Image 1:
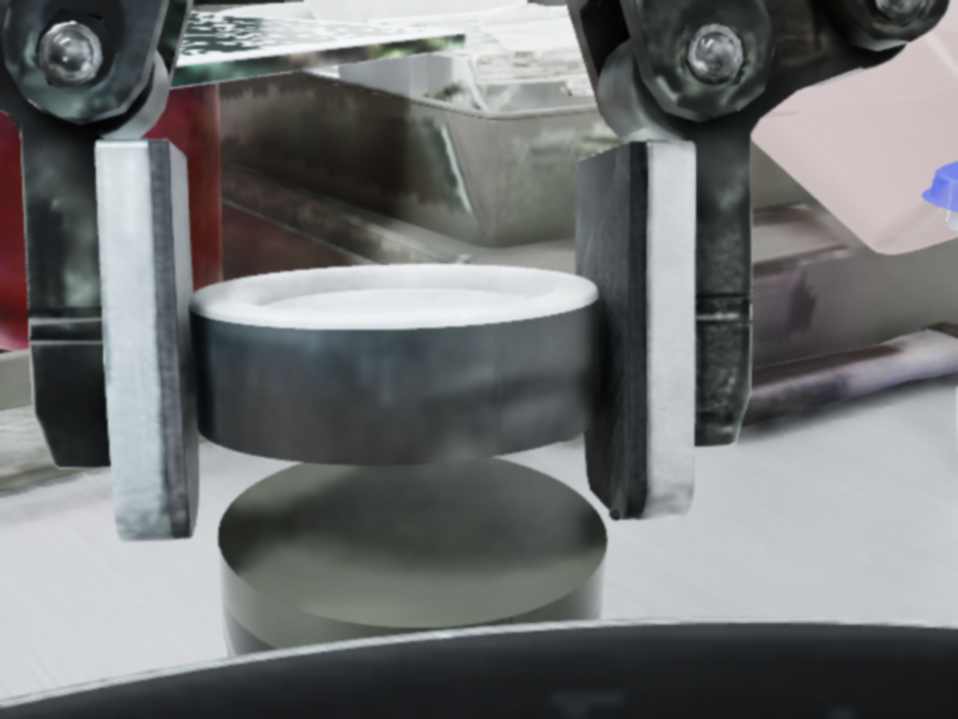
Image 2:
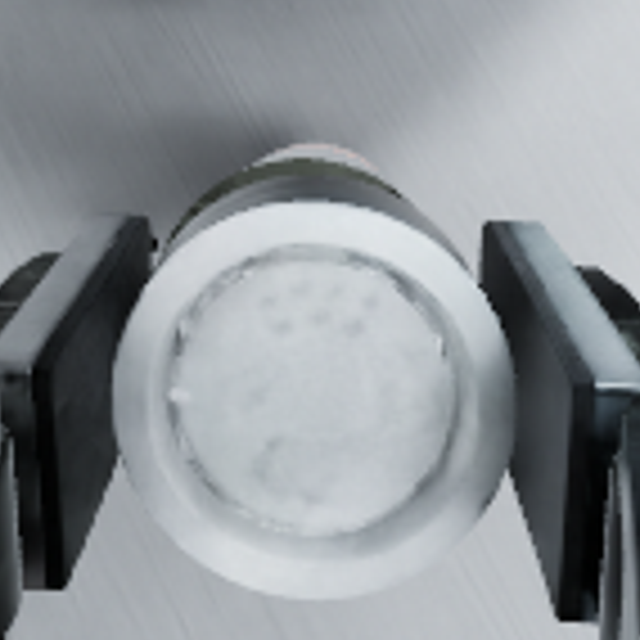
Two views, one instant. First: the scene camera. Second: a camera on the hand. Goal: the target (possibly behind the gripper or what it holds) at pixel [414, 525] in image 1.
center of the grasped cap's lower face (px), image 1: (400, 413)

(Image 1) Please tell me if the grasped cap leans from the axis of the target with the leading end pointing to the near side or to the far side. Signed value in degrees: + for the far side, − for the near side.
-9
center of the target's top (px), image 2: (303, 314)
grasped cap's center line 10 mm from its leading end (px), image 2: (311, 391)
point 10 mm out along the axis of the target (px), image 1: (416, 437)
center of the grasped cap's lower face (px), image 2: (312, 348)
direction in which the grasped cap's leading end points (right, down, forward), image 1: [0.02, 0.98, 0.19]
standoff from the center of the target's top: 12.4 mm
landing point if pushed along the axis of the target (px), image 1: (398, 522)
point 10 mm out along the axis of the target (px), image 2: (299, 334)
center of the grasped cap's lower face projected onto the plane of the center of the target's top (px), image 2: (315, 322)

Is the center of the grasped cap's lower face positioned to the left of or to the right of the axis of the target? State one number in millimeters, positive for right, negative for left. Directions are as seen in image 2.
+1.6
